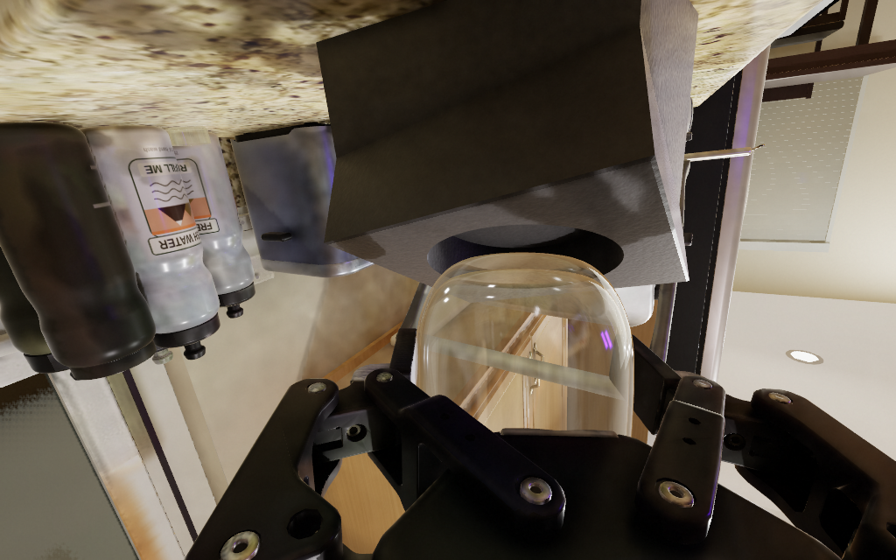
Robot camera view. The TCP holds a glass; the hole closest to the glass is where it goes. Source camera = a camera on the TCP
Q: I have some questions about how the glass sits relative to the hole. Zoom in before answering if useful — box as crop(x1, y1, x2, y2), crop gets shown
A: crop(310, 50, 720, 460)
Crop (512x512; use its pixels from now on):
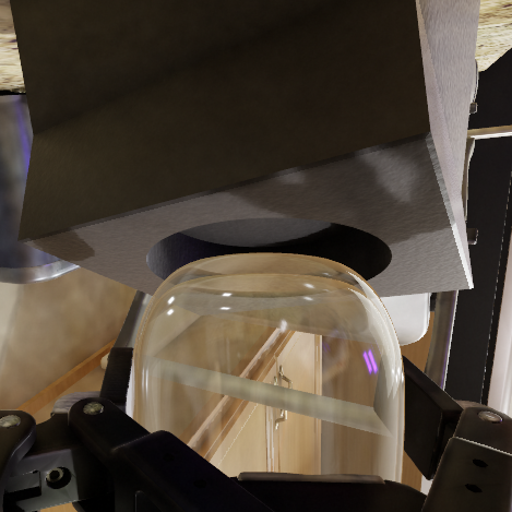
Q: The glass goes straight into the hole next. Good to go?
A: No. Swing the glass's rear end 8° towards the camera, pivoting on its leading end. Move the glass 13 mm away from the camera. Then slide it straight in.
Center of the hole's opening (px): (263, 267)
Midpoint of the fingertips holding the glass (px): (251, 364)
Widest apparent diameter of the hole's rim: 244 px
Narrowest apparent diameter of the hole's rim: 80 px
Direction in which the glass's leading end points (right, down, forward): [0.03, -0.99, 0.14]
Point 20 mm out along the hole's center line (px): (263, 321)
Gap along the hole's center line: 4 mm
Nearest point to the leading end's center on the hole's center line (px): (263, 278)
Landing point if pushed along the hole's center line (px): (261, 254)
